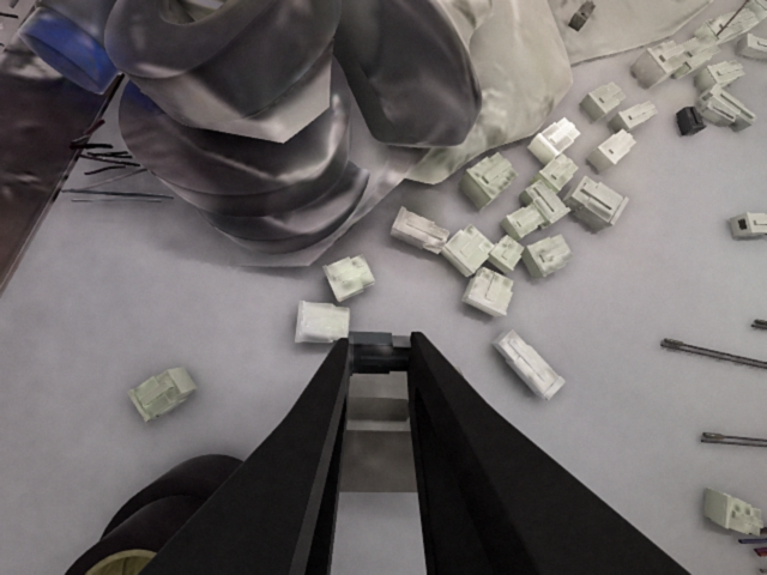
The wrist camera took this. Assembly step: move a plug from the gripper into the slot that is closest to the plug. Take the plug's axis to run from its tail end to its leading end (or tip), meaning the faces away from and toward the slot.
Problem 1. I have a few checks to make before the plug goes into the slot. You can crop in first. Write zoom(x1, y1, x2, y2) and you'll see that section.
zoom(290, 320, 420, 450)
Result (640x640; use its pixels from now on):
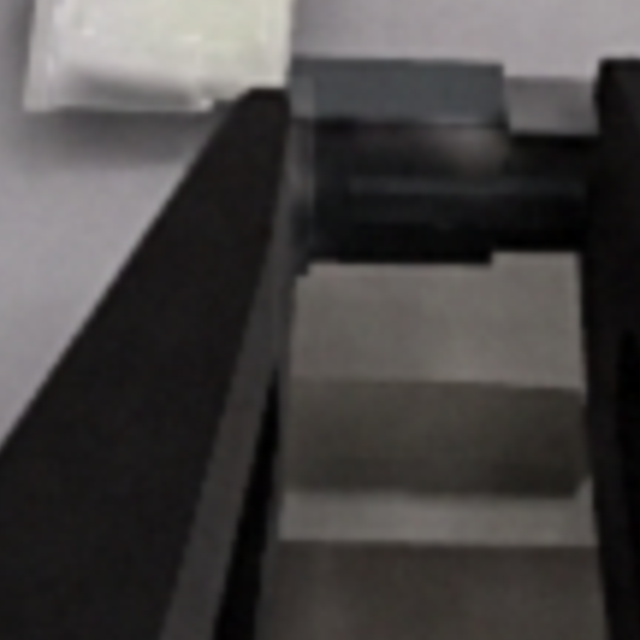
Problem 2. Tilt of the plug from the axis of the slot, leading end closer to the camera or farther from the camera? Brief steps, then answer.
Leading end at (436, 240)
10 mm back along its center line: (447, 118)
If it were straight, that would be at (445, 105)
The difference has a component of 11.7 px closer to the camera
At about 9.08 px/mm, that's 11.7 / 9.08 = 1.3 mm
Its tail end leans asin(1.3 / 10) = 7° that way, so its leading end points farther from the camera
So: farther
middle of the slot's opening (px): (425, 435)
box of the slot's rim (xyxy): [248, 376, 600, 500]
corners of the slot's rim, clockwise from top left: (265, 376), (581, 384), (600, 500), (248, 492)
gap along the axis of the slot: 15.7 mm
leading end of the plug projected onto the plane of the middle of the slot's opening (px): (423, 430)
